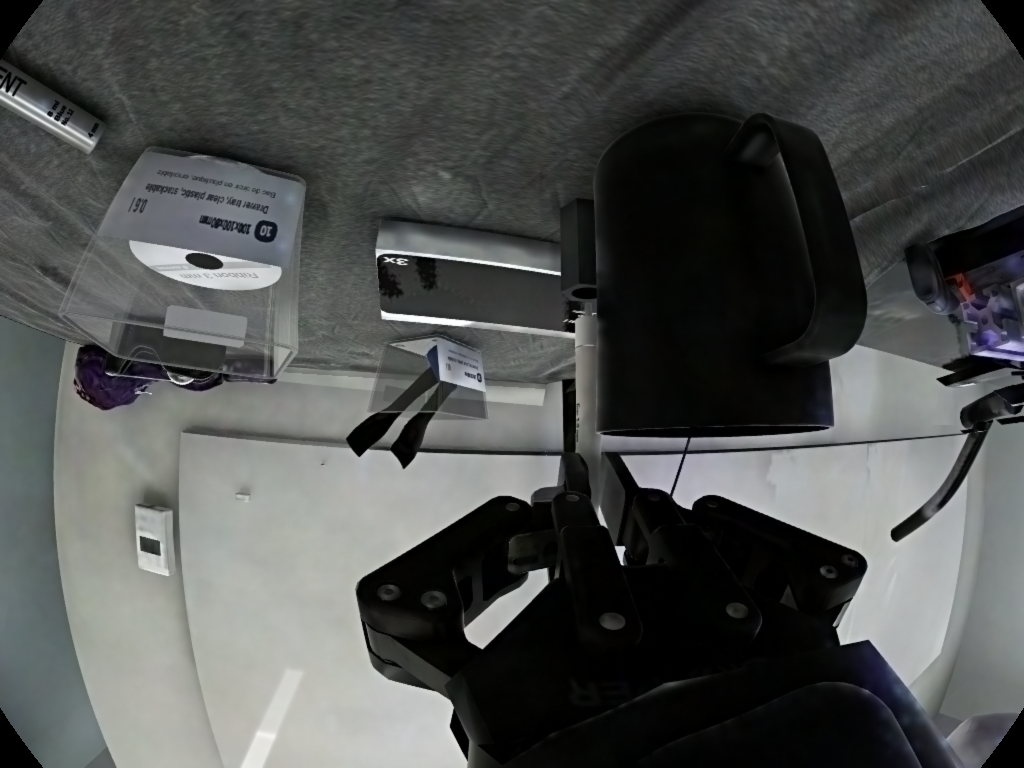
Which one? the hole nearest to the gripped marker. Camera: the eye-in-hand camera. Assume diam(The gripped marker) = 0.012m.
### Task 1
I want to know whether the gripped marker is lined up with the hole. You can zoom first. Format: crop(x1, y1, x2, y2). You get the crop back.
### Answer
crop(500, 230, 660, 390)
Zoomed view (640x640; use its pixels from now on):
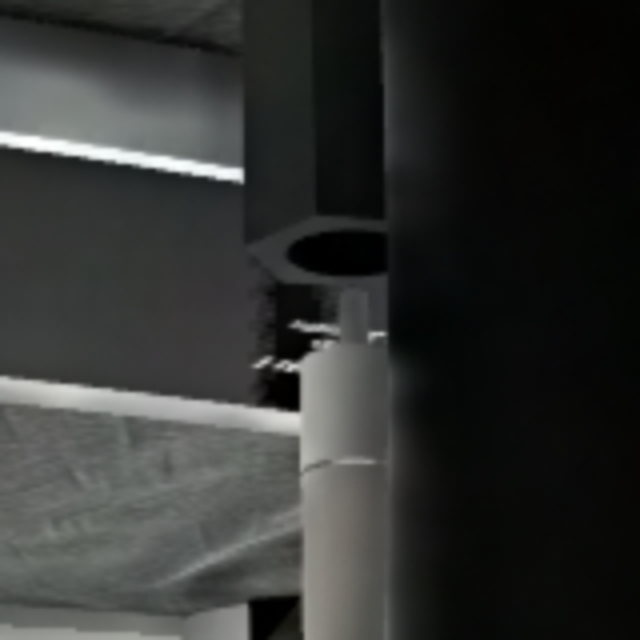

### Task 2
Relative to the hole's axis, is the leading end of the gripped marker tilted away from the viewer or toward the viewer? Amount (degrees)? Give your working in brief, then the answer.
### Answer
If it were straight, the gripped marker would be seen about 70° from end-on
It's seen about 69° from end-on
Its rear end leans 70 - 69 = 1° toward the viewer, so its leading end points away from the viewer
Answer: 1° away

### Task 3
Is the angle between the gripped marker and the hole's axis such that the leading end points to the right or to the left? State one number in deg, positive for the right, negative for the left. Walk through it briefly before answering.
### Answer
Leading end at (352, 288)
30 mm back along its center line: (356, 549)
If it were straight, that would be at (355, 550)
The difference has a component of 0.9 px to the right
At about 9.23 px/mm, that's 0.9 / 9.23 = 0.1 mm
Its rear end leans asin(0.1 / 30) = 0° that way
Answer: 0

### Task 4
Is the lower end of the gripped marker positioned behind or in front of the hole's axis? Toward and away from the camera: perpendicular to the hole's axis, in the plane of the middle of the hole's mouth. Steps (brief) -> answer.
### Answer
Leading end at (352, 288), hole at (350, 254)
Gap along the axis ≈ 3.0 mm
Pushed straight in, it lands at (352, 263)
Its miss has a component of 9.0 px away from the viewer
Scale that way ≈ 3.24 px/mm
Offset = 9.0 / 3.24 = 2.8 mm
Answer: behind

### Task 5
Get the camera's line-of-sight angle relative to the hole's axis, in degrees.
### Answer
68

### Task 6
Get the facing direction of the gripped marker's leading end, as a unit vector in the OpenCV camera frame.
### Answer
[0.03, -0.99, 0.17]

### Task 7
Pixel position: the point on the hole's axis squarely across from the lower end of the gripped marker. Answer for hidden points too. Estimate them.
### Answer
(350, 279)
